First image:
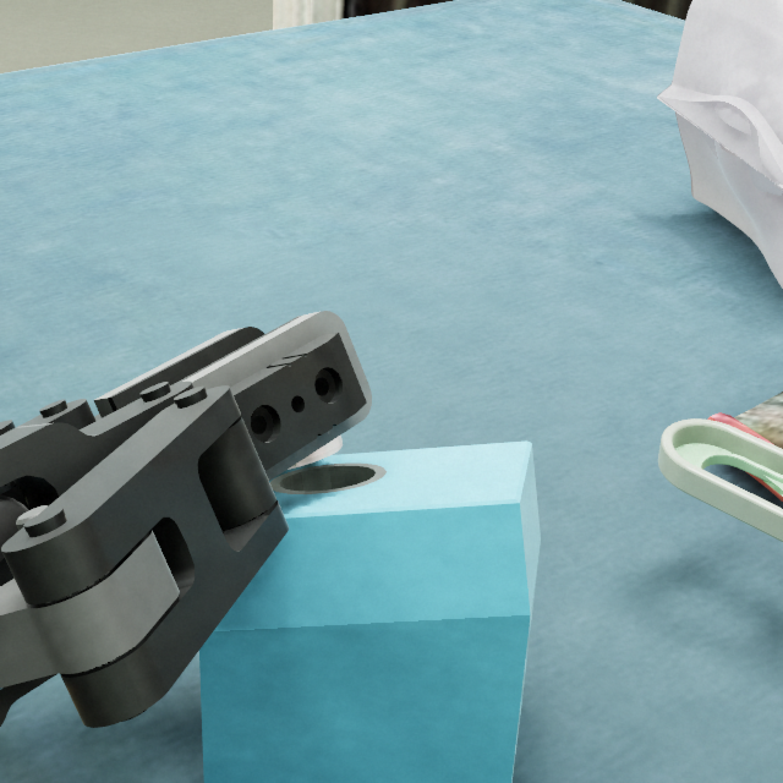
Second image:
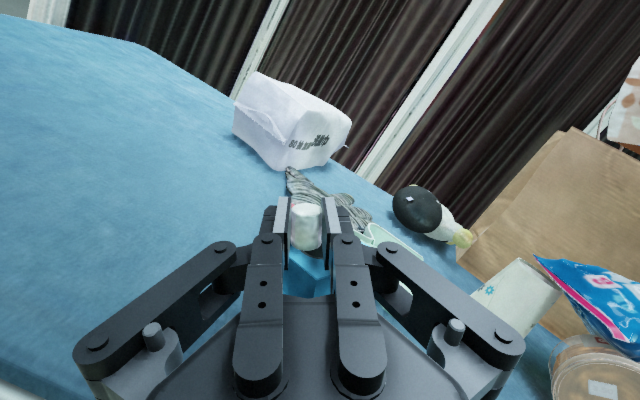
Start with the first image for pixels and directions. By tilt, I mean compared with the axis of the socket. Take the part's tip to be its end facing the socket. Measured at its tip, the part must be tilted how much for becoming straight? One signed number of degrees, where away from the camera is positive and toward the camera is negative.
+3°
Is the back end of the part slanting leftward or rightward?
It slants leftward.
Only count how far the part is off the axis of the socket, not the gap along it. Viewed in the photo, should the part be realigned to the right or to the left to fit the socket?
Right
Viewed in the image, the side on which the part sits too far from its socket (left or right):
Left
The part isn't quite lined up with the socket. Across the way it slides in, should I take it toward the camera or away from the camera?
toward
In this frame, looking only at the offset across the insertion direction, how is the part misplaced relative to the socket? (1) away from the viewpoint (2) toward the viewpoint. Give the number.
1
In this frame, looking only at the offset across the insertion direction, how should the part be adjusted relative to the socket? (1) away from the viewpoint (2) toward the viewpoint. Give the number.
2
